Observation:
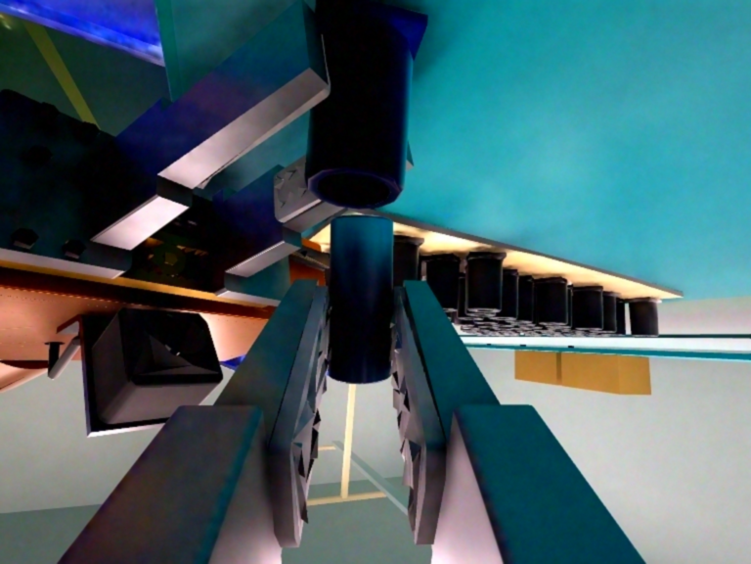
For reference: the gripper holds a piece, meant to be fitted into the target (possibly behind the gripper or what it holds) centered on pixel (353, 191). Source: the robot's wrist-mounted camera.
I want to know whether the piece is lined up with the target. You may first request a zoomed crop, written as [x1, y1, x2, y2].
[210, 110, 550, 450]
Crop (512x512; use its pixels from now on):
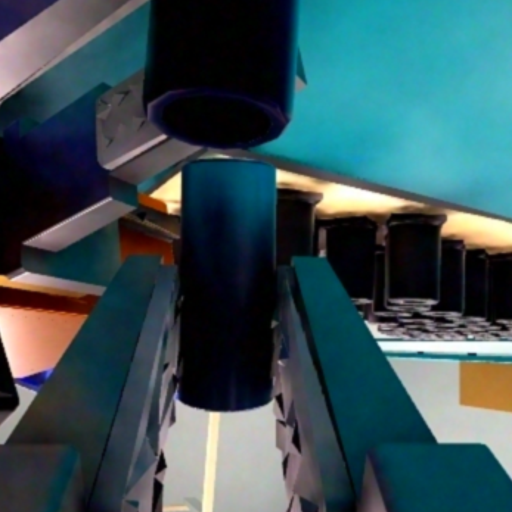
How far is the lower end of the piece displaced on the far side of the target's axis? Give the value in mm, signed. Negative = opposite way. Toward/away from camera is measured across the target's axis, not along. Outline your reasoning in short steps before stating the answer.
Leading end at [229, 166], target at [216, 122]
Gap along the axis ≈ 4.5 mm
Pushed straight in, it lands at [231, 134]
Its miss has a component of 10.3 px away from the camera
Scale that way ≈ 3.16 px/mm
Offset = 10.3 / 3.16 = 3.3 mm
Answer: +3.3
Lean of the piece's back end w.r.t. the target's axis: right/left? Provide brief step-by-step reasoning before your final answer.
Leading end at [229, 166]
30 mm back along its center line: [225, 392]
If it were straight, that would be at [211, 398]
The difference has a component of 15.4 px right
At about 7.88 px/mm, that's 15.4 / 7.88 = 2.0 mm
Its back end leans asin(2.0 / 30) = 4° that way, so its leading end points left
Answer: right
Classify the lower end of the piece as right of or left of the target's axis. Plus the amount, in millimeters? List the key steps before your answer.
Leading end at [229, 166], target at [216, 122]
Gap along the axis ≈ 4.5 mm
Pushed straight in, it lands at [231, 134]
Its miss has a component of 16.1 px right
Scale that way ≈ 7.68 px/mm
Offset = 16.1 / 7.68 = 2.1 mm
Answer: right, 2.1 mm
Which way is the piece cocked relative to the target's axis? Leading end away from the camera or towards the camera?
towards
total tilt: 10 deg
